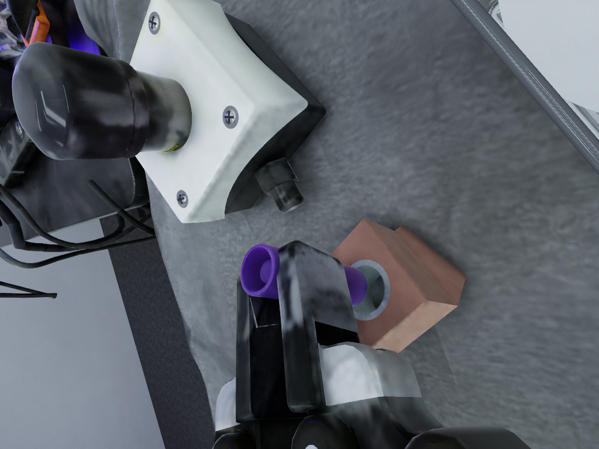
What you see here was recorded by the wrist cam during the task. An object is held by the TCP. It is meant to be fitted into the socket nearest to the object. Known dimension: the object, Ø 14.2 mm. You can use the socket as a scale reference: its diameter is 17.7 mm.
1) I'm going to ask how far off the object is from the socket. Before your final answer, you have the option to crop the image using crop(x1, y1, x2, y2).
crop(200, 170, 440, 410)
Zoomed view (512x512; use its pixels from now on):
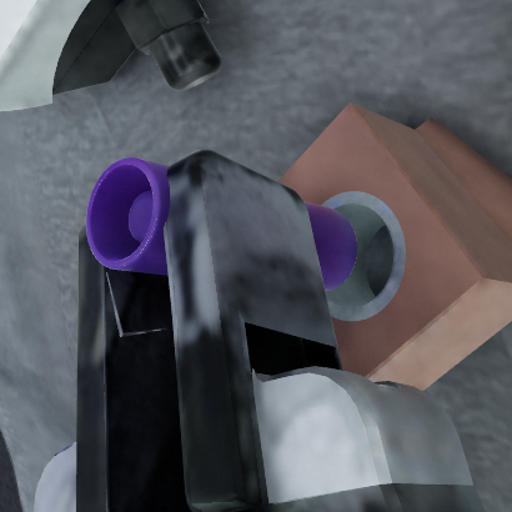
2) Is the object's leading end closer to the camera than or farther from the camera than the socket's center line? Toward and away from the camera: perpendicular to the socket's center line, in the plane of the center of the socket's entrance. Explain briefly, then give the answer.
Leading end at (321, 248), socket at (349, 254)
Gap along the axis ≈ 5.3 mm
Pushed straight in, it lands at (340, 252)
Its miss has a component of 9.1 px farther from the camera
Scale that way ≈ 4.72 px/mm
Offset = 9.1 / 4.72 = 1.9 mm
Answer: farther
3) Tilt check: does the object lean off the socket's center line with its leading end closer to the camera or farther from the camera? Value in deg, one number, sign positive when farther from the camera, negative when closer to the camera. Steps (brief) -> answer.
Leading end at (321, 248)
30 mm back along its center line: (201, 226)
If it were straight, that would be at (187, 224)
The difference has a component of 13.2 px closer to the camera
At about 4.62 px/mm, that's 13.2 / 4.62 = 2.9 mm
Its back end leans asin(2.9 / 30) = 6° that way, so its leading end points farther from the camera
Answer: 6
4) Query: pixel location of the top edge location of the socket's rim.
(356, 203)
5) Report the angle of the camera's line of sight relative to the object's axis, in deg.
33
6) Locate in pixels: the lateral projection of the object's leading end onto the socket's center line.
(330, 251)
